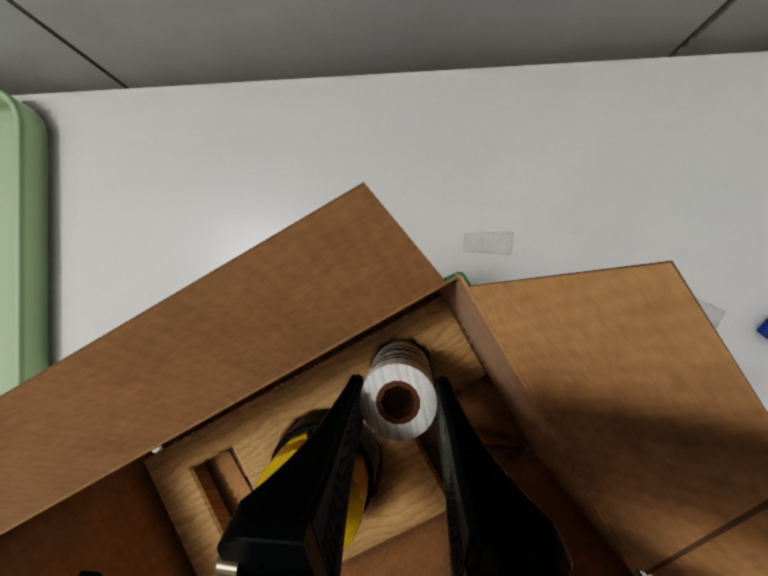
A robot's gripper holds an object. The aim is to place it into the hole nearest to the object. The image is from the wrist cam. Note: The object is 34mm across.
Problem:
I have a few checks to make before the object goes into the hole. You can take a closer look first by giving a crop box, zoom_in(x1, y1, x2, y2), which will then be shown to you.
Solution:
zoom_in(330, 310, 440, 420)
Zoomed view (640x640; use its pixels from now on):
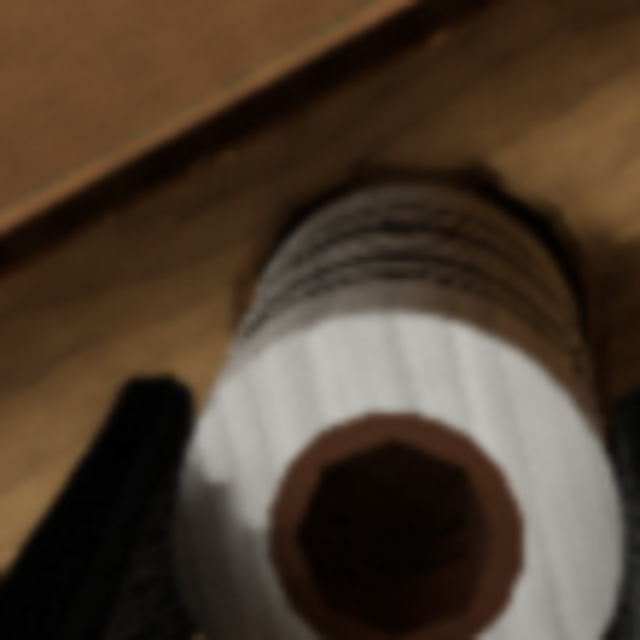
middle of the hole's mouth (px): (418, 342)
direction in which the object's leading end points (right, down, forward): [0.09, -0.02, 1.00]
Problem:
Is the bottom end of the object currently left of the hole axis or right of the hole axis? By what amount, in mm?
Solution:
0.4 mm left
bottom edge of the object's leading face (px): (414, 513)
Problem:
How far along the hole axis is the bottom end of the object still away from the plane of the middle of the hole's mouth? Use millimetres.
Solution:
Hard to tell when looking along the axis: roughly 0 to 9 mm. A side view would help.
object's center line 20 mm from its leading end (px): (407, 417)
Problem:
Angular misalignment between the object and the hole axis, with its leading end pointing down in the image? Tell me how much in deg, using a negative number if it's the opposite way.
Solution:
-3
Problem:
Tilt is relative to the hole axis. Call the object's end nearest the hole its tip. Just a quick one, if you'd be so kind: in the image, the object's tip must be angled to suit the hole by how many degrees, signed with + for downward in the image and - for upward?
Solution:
+3°
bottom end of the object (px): (413, 348)
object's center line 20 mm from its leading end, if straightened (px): (407, 406)
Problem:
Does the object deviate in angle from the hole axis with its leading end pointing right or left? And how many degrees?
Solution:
0°
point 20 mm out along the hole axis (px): (412, 398)
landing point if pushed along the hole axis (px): (414, 339)
